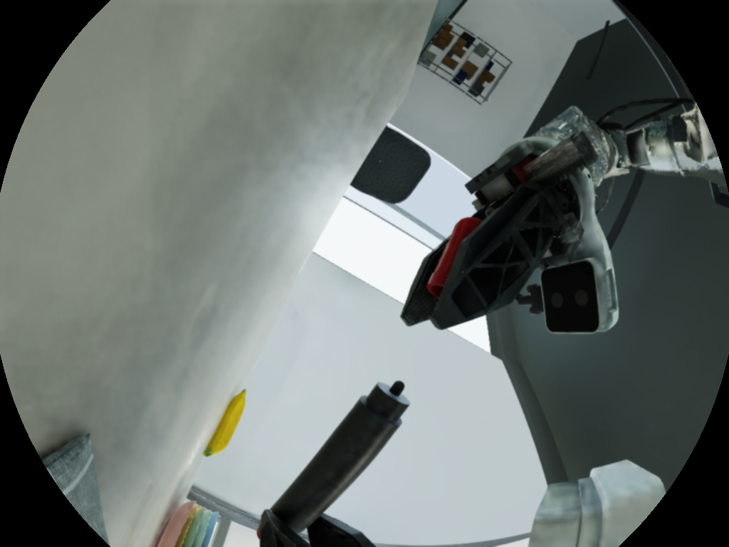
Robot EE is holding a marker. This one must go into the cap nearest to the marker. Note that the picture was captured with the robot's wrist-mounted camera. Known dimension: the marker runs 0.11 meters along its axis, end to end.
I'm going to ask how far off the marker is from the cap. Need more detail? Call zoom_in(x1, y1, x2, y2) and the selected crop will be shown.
zoom_in(260, 180, 610, 530)
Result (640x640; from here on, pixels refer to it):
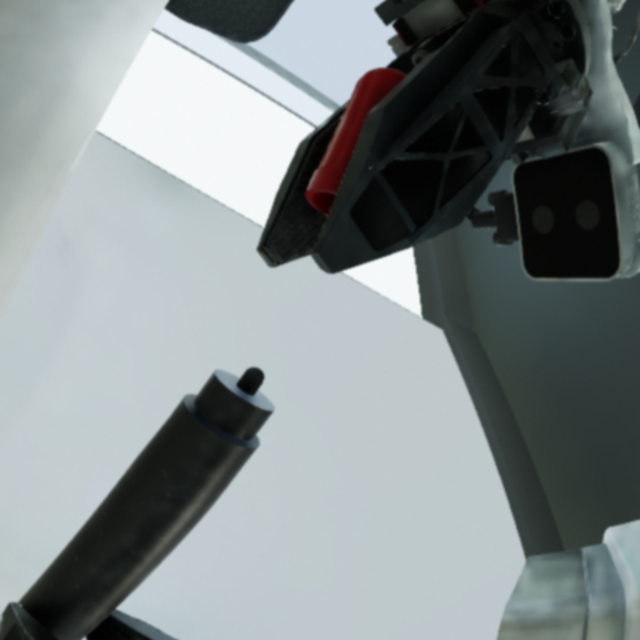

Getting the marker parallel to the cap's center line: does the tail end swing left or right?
right

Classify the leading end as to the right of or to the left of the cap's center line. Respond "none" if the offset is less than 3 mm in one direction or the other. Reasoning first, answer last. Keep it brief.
Leading end at (259, 368), cap at (344, 211)
Gap along the axis ≈ 35.7 mm
Pushed straight in, it lands at (336, 206)
Its miss has a component of 9.6 px left
Scale that way ≈ 4.82 px/mm
Offset = 9.6 / 4.82 = 2.0 mm
Answer: none

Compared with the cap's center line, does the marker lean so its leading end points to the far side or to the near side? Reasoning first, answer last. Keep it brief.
Leading end at (259, 368)
50 mm back along its center line: (125, 540)
If it were straight, that would be at (141, 567)
The difference has a component of 12.4 px to the far side
At about 2.2 px/mm, that's 12.4 / 2.2 = 5.6 mm
Its tail end leans asin(5.6 / 50) = 6° that way, so its leading end points to the near side
Answer: near side
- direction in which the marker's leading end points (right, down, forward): [0.54, -0.83, 0.10]
